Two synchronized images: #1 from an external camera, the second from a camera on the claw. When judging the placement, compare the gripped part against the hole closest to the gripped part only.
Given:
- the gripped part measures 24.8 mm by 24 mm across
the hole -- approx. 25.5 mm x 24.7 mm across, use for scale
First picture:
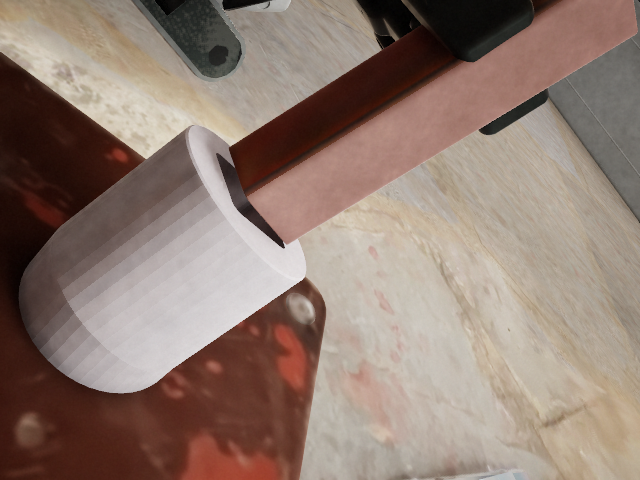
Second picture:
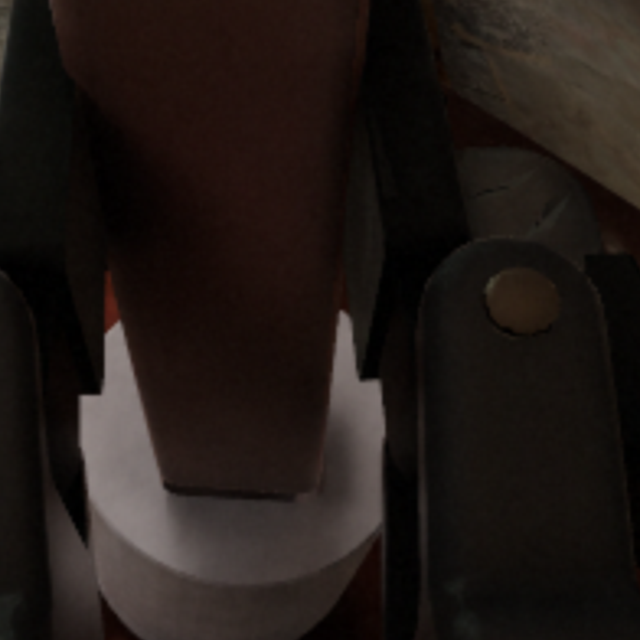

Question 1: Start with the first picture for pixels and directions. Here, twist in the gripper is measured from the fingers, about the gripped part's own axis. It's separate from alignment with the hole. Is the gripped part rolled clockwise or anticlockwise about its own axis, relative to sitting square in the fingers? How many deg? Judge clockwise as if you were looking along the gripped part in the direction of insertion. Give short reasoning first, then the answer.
Across its leading end, its midline runs from x=235, y=169 to x=278, y=221
Square in the fingers, that would run from x=236, y=173 to x=277, y=217
So it's rolled about 8° clockwise
=> Clockwise, 8°

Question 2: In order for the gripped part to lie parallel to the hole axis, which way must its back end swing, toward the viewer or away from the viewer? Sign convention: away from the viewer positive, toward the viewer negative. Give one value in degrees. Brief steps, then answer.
If it were straight, the gripped part would be seen about 76° from end-on
It's seen about 80° from end-on
Its back end leans 80 - 76 = 4° away from the viewer, so its leading end points toward the viewer
=> -4

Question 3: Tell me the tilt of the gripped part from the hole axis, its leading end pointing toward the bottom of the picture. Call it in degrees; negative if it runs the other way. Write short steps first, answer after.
Leading end at x=257, y=196
50 mm back along its center line: x=412, y=100
If it were straight, that would be at x=405, y=88
The difference has a component of 13.9 px toward the bottom of the picture
At about 3.75 px/mm, that's 13.9 / 3.75 = 3.7 mm
Its back end leans asin(3.7 / 50) = 4° that way, so its leading end points toward the top of the picture
=> -4
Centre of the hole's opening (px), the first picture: x=250, y=200
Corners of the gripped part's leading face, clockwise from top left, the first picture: x=226, y=143, x=268, y=195, x=289, y=249, x=244, y=197
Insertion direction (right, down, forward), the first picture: [-0.80, 0.56, 0.21]
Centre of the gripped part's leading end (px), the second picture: x=244, y=414
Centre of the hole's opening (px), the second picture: x=244, y=421
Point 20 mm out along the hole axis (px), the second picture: x=255, y=360
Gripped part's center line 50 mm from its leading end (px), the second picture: x=234, y=219
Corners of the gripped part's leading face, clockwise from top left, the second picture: x=175, y=337, x=328, y=348, x=320, y=496, x=155, y=483
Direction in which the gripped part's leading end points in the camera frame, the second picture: [0.00, 0.61, 0.79]
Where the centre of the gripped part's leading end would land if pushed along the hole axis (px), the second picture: x=243, y=421
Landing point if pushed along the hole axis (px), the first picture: x=251, y=201
